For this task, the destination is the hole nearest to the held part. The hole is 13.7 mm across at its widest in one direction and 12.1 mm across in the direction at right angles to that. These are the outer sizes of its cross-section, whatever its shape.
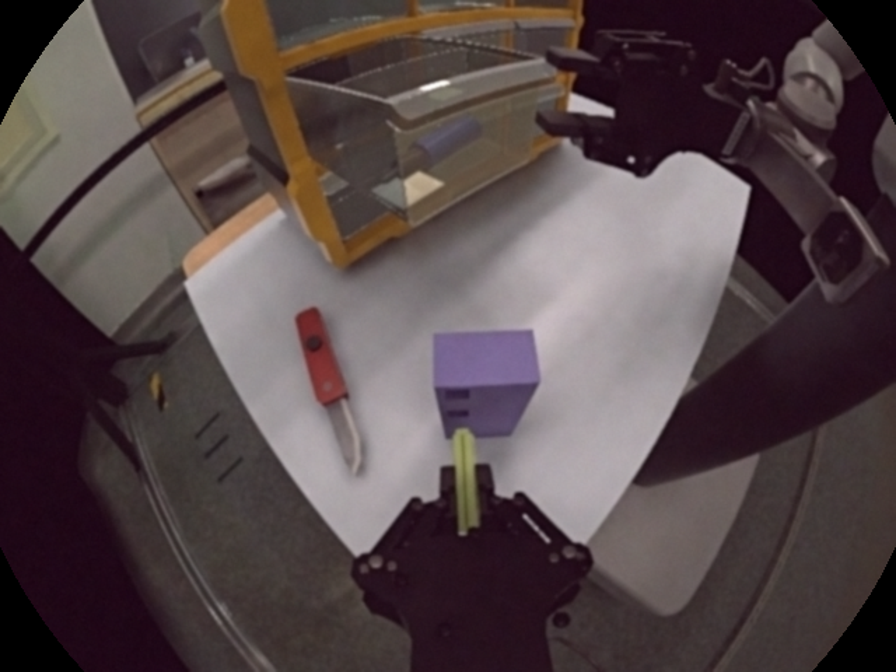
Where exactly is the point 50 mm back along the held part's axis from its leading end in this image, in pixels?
(467, 521)
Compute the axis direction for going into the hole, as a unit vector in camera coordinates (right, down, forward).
[-0.02, -0.86, 0.50]
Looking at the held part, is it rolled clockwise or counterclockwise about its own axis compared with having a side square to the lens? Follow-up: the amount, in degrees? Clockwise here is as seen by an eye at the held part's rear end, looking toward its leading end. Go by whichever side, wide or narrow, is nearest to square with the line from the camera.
Hard to tell from this view: probably between 2 degrees clockwise and 29 degrees counterclockwise. I'd look again from closer, or from another side.
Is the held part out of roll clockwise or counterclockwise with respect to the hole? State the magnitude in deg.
Hard to tell from this view: probably between 7 degrees clockwise and 24 degrees counterclockwise. I'd look again from closer, or from another side.
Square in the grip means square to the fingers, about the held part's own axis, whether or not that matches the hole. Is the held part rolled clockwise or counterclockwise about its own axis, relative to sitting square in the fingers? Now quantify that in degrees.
Hard to tell from this view: probably between 16 degrees clockwise and 15 degrees counterclockwise. I'd look again from closer, or from another side.
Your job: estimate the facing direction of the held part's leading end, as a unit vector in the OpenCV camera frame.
[-0.04, -0.88, 0.48]
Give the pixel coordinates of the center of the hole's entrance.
(457, 413)
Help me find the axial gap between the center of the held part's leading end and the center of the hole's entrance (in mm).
10 mm
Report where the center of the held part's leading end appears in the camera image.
(463, 430)
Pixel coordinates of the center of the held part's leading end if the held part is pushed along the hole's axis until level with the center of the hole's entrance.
(462, 413)
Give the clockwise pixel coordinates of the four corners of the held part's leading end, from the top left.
(455, 429), (468, 428), (470, 431), (458, 432)
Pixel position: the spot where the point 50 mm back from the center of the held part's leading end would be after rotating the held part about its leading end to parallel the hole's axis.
(466, 521)
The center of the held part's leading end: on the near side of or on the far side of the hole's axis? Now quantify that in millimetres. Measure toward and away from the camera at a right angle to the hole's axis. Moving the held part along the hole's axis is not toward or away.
Hard to tell from this view: somewhere between 9 mm to the near side and 2 mm to the far side. I'd look again from closer, or from another side.
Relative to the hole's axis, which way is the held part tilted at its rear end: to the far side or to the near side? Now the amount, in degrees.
Far side, 1 degree
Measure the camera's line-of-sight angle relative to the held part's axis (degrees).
77 degrees
